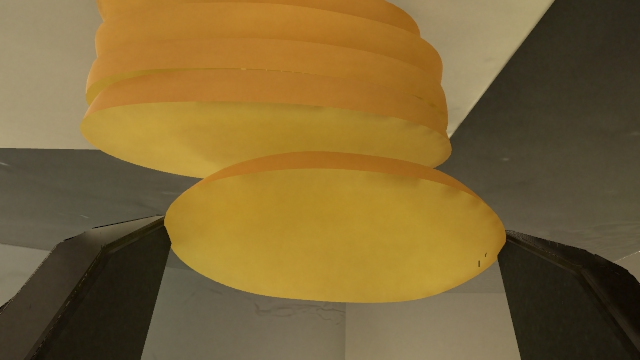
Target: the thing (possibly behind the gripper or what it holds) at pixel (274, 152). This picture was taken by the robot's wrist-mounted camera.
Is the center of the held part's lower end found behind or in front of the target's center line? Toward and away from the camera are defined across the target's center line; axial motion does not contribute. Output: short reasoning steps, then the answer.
Leading end at [335, 224], target at [274, 152]
Gap along the axis ≈ 13.4 mm
Pushed straight on, it lands at [335, 164]
Its miss has a component of 9.5 px away from the viewer
Scale that way ≈ 1.38 px/mm
Offset = 9.5 / 1.38 = 6.9 mm
Final answer: Behind

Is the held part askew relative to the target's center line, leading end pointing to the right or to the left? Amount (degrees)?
Right, 1°

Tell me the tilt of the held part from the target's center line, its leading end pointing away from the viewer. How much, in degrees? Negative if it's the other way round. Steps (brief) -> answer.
If it were straight, the held part would be seen about 81° from end-on
It's seen about 57° from end-on
Its tail end leans 81 - 57 = 24° toward the viewer, so its leading end points away from the viewer
Final answer: 24

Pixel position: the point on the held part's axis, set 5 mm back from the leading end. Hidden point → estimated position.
[335, 245]

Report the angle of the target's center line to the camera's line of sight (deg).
73°

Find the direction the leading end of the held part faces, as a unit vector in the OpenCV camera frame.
[0.02, -0.78, 0.62]
